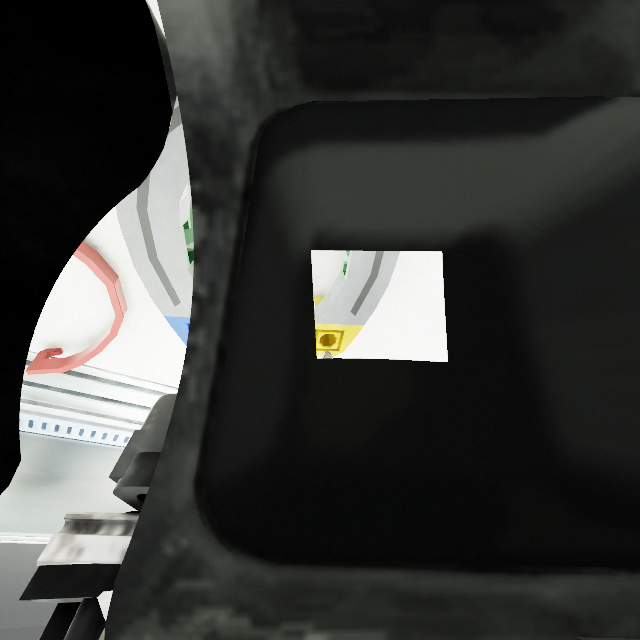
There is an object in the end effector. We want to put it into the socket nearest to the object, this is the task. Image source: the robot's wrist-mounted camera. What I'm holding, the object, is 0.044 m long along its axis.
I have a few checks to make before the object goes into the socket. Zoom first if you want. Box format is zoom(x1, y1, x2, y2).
zoom(280, 300, 380, 400)
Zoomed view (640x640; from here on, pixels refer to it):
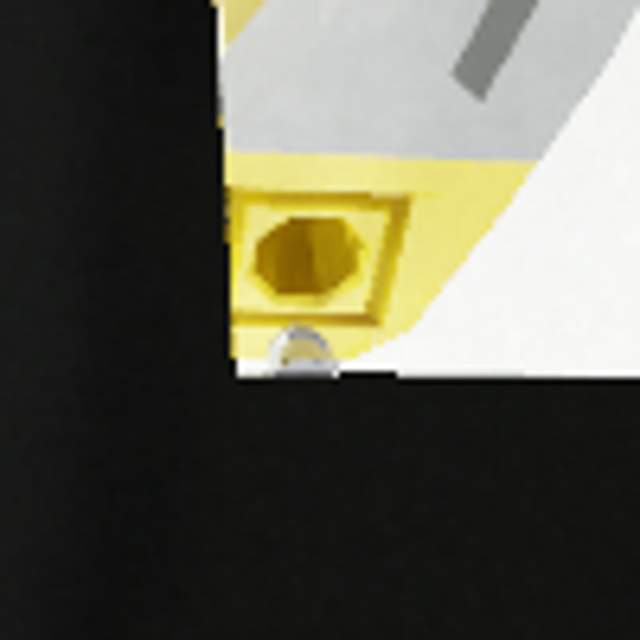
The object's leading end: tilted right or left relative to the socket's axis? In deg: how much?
Can't tell exactly from this view: probably between 2° left and 29° right. A closer look or another angle would help.
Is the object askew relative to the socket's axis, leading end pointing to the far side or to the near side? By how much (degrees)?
Can't tell exactly from this view: probably between 7° to the near side and 28° to the far side. I'd look again from closer, or from another side.
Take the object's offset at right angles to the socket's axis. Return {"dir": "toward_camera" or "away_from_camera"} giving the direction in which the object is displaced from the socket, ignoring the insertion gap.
{"dir": "away_from_camera"}
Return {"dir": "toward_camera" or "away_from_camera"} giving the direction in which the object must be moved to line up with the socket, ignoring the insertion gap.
{"dir": "toward_camera"}
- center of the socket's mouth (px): [307, 262]
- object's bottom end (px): [298, 341]
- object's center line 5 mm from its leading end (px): [300, 368]
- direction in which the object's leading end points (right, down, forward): [-0.02, -0.45, 0.89]
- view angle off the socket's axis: 43°
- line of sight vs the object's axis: 34°
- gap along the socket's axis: 7.3 mm
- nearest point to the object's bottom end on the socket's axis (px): [315, 308]
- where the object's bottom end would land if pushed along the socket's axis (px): [291, 295]
